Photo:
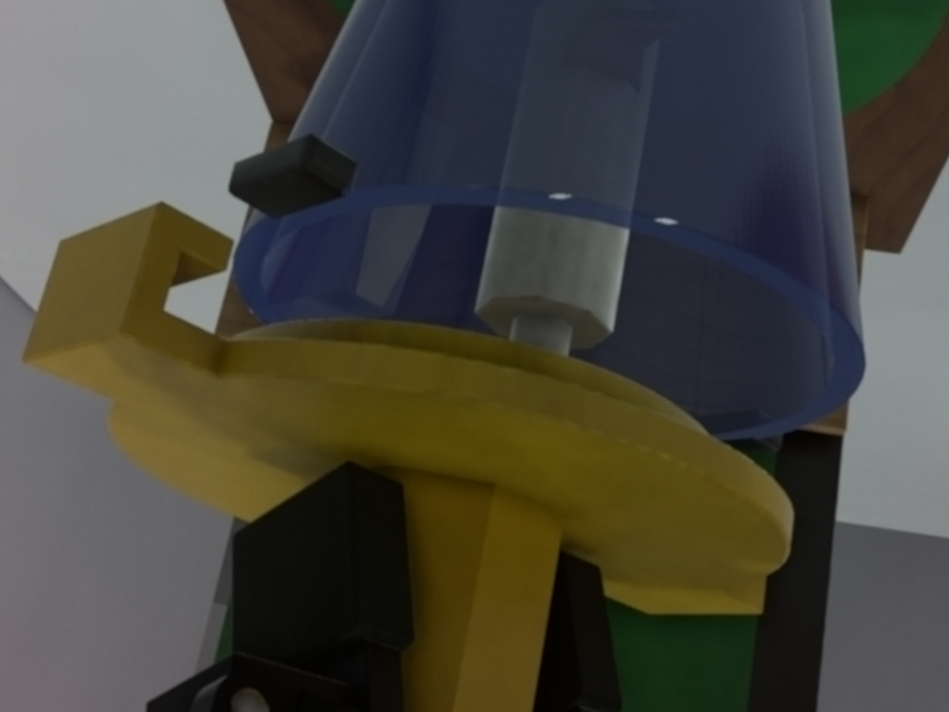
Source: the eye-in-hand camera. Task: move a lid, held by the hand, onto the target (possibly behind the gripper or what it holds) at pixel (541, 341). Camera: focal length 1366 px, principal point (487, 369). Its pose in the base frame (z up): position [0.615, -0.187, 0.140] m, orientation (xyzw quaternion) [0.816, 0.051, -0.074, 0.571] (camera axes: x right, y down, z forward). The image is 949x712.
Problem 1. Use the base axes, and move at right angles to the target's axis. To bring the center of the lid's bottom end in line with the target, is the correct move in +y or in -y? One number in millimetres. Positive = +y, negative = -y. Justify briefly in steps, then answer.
Move right ≈ 6.7 mm, along [1.00, -0.05, 0.00]
Move away from the camera ≈ 1.0 mm, along [-0.05, -1.00, 0.00]
y: 6.7 × -0.05 + 1.0 × -1.0 = -1.3 mm
Answer: -1.3

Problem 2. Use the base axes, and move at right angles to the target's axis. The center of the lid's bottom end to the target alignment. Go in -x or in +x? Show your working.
Move right ≈ 6.7 mm, along [1.00, -0.05, 0.00]
Move away from the camera ≈ 1.0 mm, along [-0.05, -1.00, 0.00]
x: 6.7 × 1.0 + 1.0 × -0.05 = 6.6 mm
Answer: +x

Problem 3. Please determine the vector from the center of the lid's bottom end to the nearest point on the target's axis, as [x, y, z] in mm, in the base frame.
[6.6, -1.4, 0.0]

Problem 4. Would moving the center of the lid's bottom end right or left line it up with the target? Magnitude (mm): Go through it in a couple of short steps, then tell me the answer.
Leading end at (467, 395), target at (541, 341)
Gap along the axis ≈ 8.0 mm
Pushed straight on, it lands at (480, 326)
Its miss has a component of 62.3 px left
Scale that way ≈ 9.32 px/mm
Offset = 62.3 / 9.32 = 6.7 mm
Answer: right, 6.7 mm

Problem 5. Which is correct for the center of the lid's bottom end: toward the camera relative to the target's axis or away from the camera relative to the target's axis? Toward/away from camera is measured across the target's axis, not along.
toward

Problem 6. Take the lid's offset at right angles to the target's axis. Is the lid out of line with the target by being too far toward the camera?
Yes

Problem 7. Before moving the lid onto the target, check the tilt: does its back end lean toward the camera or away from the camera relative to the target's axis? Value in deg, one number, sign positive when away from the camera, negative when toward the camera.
0

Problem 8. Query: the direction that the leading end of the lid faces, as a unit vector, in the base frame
[0.00, -0.01, -1.00]

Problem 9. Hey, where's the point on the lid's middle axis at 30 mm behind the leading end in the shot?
(410, 681)

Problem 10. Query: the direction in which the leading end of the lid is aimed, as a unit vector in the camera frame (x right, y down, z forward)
[0.18, -0.92, 0.34]

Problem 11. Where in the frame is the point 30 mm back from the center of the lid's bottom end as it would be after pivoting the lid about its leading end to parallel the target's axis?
(410, 681)
